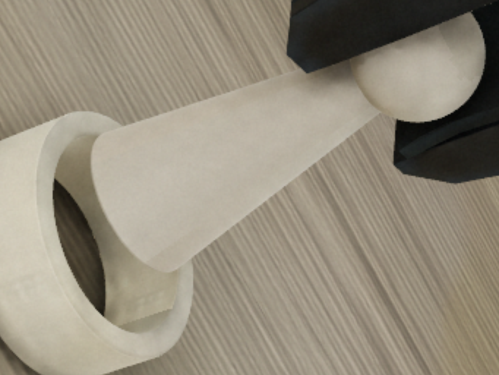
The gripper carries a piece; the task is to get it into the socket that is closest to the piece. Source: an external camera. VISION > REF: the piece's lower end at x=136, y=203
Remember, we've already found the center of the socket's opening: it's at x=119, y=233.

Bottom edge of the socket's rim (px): x=154, y=330
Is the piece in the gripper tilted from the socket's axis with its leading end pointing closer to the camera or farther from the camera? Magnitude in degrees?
Closer, 5°
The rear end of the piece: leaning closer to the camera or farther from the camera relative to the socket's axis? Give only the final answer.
Farther
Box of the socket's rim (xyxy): [54, 134, 180, 332]
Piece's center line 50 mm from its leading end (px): x=405, y=61
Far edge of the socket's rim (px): x=169, y=214
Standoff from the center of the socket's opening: 5.4 mm
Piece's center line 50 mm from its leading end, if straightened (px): x=410, y=103
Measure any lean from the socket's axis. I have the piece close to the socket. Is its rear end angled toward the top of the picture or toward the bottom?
Top
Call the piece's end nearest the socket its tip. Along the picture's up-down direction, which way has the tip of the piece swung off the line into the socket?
Downward
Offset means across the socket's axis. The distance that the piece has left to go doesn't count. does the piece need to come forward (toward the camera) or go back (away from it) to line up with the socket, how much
back, 0.7 mm
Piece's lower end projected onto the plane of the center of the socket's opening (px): x=109, y=213
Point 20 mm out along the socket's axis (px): x=222, y=196
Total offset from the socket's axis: 3.6 mm
